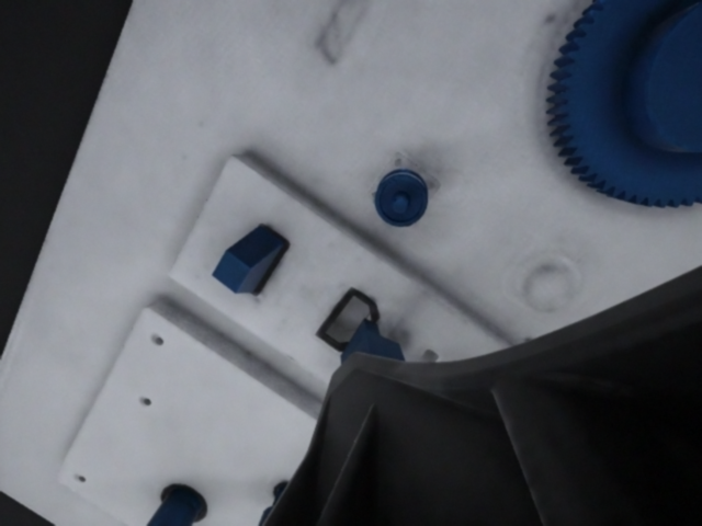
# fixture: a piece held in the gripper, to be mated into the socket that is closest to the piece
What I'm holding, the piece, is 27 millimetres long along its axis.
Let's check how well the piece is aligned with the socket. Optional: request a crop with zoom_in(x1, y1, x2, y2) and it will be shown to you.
zoom_in(320, 260, 460, 400)
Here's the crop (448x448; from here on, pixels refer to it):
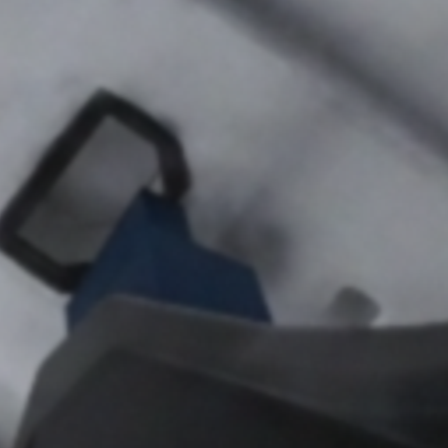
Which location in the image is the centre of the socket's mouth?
(96, 201)
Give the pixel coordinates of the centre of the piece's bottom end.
(134, 262)
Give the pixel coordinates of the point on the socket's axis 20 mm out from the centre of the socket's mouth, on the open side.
(63, 300)
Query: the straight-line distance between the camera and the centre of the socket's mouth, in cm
12.9 cm
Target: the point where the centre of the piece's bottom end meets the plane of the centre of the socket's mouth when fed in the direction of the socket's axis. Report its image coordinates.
(136, 254)
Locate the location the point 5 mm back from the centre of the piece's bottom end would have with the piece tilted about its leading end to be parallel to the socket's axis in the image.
(128, 286)
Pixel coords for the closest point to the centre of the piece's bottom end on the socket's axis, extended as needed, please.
(94, 208)
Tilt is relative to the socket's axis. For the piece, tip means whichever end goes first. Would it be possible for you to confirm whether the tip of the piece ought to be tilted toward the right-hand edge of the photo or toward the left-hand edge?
It ought to be tilted toward the right-hand edge.
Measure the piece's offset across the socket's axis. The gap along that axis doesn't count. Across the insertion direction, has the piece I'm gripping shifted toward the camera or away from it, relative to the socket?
It has shifted away from the camera.
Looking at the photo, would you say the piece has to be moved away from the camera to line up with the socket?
No
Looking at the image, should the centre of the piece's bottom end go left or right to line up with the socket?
Left
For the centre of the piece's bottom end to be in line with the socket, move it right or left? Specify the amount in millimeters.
Left, 5.6 mm
